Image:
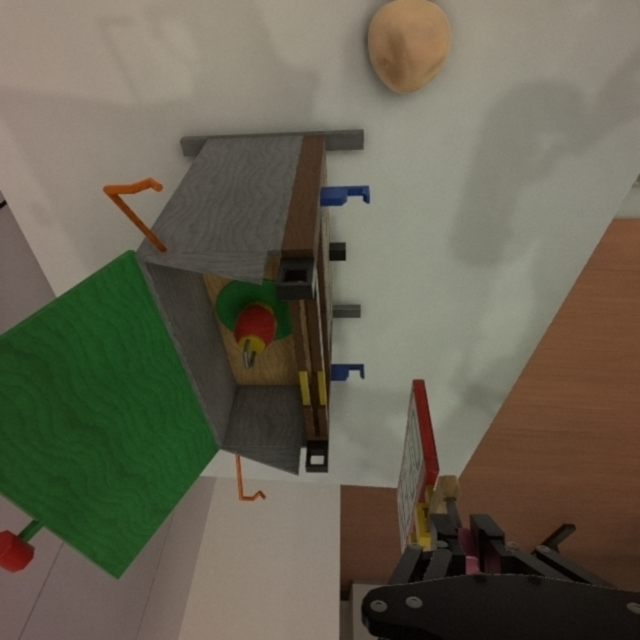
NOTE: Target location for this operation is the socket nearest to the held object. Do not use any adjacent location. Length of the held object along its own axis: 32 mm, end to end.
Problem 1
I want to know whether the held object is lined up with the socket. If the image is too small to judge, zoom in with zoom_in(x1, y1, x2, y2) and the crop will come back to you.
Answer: zoom_in(400, 470, 500, 570)
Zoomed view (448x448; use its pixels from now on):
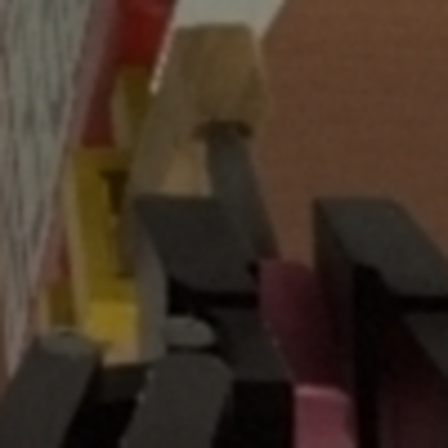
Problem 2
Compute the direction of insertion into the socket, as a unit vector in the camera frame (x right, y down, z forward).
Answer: [0.04, -0.69, 0.72]
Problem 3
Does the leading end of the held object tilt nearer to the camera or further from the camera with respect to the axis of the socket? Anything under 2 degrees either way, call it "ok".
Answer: Further
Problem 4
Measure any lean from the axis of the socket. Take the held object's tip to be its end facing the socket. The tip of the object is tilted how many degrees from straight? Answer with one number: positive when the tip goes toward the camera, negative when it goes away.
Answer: -12.9°
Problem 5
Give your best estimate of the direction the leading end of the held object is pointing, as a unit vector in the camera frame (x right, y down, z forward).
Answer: [0.05, -0.50, 0.86]
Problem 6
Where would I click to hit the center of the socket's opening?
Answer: (220, 132)
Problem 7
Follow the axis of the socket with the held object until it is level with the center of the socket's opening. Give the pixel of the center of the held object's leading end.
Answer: (218, 118)
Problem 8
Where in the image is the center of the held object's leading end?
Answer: (219, 125)
